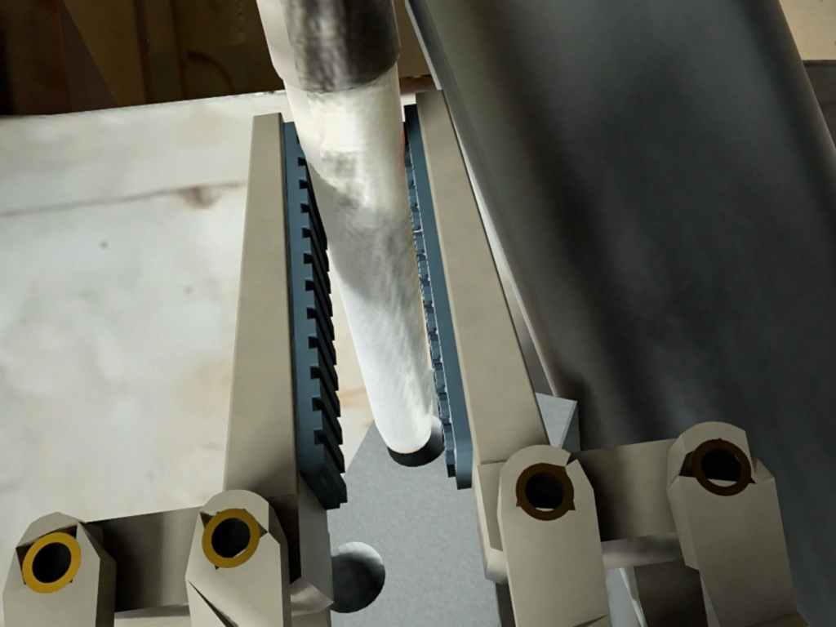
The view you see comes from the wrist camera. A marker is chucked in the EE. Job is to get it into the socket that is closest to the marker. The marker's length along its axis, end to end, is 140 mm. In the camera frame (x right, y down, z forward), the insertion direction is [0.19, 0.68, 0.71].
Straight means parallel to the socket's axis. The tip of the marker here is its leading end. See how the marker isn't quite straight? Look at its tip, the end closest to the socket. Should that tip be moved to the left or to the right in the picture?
Right
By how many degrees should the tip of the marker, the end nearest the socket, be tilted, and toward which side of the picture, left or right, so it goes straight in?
4° to the right
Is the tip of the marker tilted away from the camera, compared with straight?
Yes
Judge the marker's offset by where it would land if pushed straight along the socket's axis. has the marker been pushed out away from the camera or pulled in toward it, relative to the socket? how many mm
pulled in toward the camera, 9.4 mm
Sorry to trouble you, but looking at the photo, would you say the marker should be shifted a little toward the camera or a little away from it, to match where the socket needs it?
away
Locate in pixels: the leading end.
(406, 431)
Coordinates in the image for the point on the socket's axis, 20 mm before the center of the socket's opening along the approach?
(401, 396)
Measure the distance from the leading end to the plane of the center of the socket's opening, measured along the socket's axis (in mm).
17.6 mm
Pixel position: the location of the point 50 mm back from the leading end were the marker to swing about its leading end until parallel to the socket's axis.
(358, 298)
